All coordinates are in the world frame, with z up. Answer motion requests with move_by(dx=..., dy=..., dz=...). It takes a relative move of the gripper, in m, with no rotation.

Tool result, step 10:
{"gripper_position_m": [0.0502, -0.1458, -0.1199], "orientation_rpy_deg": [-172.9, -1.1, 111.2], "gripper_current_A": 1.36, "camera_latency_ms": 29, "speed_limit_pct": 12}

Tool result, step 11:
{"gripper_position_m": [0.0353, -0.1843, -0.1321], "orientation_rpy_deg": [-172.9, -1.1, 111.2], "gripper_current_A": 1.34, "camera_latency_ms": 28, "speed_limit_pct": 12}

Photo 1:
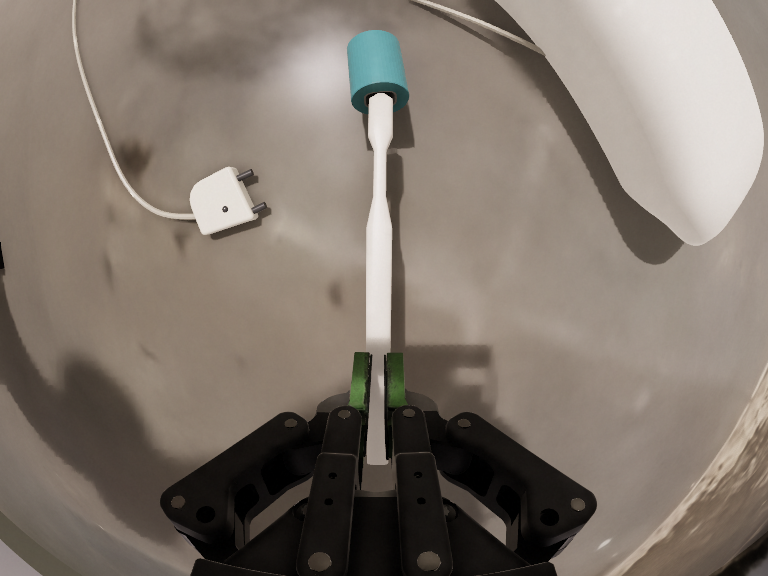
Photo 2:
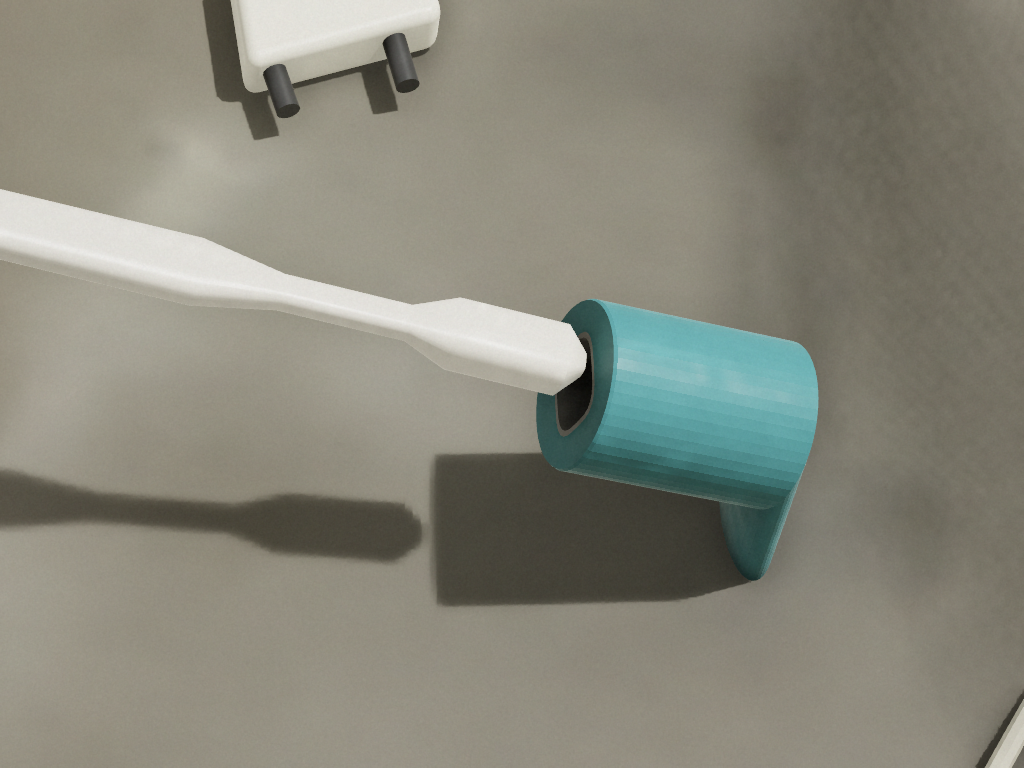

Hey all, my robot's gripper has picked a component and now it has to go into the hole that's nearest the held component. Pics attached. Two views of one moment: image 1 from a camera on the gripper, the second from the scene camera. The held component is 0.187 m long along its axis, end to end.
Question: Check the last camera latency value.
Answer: 28 ms
